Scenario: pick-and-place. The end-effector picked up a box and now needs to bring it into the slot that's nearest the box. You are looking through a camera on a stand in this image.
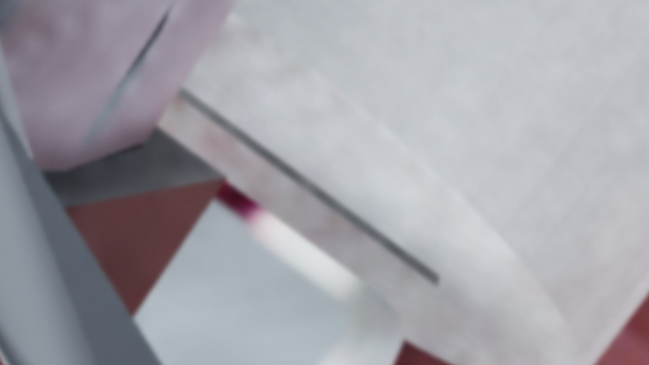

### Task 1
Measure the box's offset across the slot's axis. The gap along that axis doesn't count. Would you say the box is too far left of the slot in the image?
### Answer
No

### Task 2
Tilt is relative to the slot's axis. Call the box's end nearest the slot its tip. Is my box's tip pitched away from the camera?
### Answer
No.

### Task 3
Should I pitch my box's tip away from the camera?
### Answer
Yes.

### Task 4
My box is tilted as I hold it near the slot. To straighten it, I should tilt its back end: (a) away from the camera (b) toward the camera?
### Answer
b
